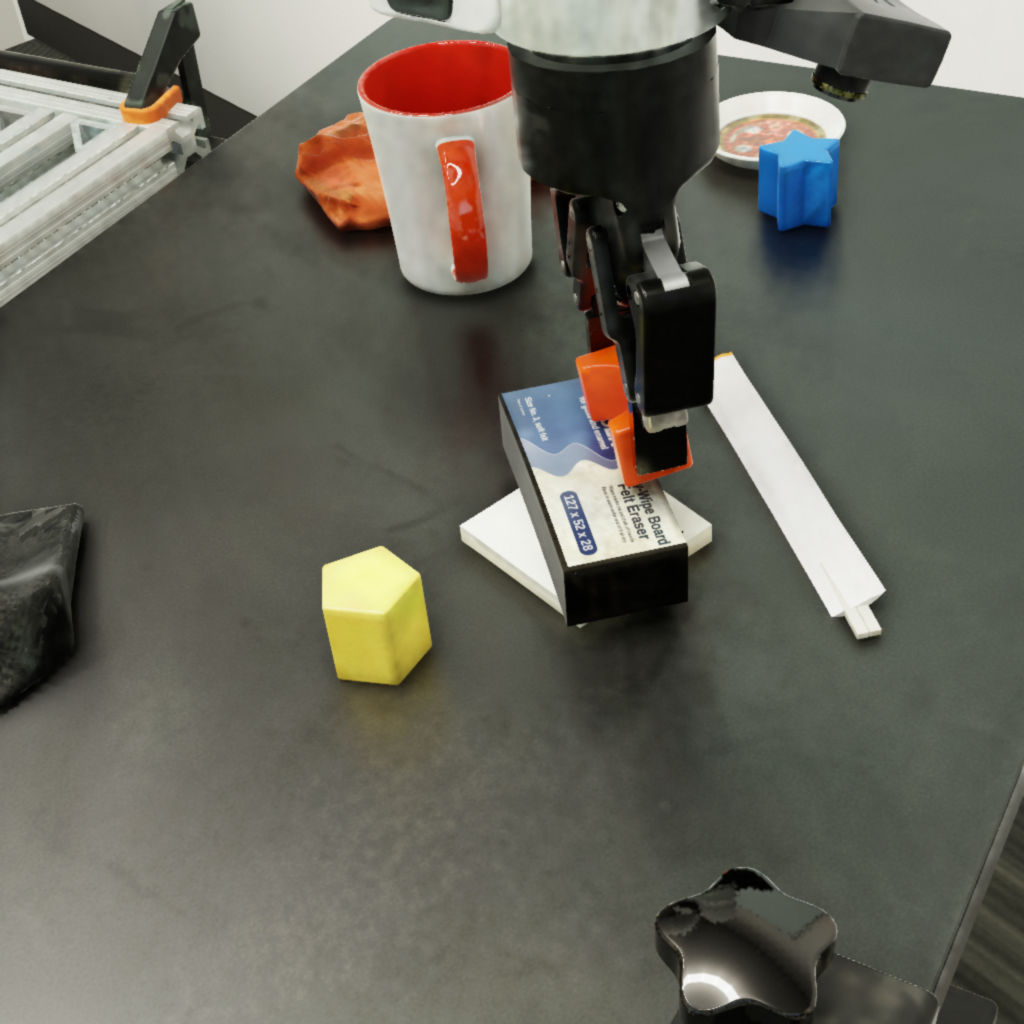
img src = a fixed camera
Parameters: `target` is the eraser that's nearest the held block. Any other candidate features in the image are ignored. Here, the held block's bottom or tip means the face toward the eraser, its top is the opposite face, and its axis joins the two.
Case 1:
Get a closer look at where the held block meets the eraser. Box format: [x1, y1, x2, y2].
[470, 180, 920, 630]
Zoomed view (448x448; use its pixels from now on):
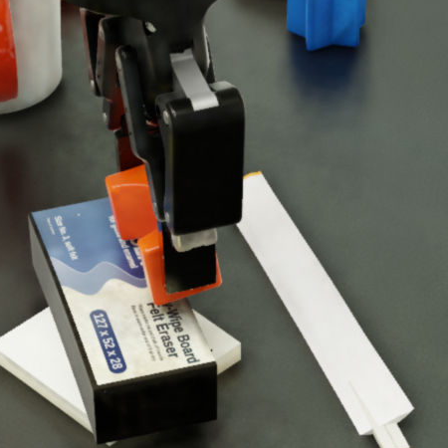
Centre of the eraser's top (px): (118, 283)
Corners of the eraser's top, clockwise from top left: (28, 211), (138, 190), (220, 366), (94, 392)
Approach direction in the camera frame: [0.09, 0.77, 0.64]
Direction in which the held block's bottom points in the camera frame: [0.22, 0.75, 0.62]
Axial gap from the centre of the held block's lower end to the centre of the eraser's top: 5.4 mm
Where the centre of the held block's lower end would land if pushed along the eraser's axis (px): (168, 267)
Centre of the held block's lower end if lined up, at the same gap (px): (117, 273)

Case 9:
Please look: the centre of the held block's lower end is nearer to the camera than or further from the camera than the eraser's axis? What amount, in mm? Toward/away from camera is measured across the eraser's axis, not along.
Further, 9.1 mm

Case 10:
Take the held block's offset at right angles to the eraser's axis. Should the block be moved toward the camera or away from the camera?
toward the camera

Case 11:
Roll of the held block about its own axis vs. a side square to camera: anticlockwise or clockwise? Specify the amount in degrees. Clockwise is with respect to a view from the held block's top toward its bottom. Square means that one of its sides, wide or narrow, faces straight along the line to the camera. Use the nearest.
Anticlockwise, 10°

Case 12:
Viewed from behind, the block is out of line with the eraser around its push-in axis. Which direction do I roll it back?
Clockwise

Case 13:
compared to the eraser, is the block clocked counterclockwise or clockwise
counterclockwise

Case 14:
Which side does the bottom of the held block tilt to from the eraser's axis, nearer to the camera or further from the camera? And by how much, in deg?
0°

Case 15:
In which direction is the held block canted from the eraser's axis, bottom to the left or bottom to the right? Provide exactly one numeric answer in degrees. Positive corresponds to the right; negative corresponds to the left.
+8

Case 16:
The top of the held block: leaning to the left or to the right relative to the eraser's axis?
Left
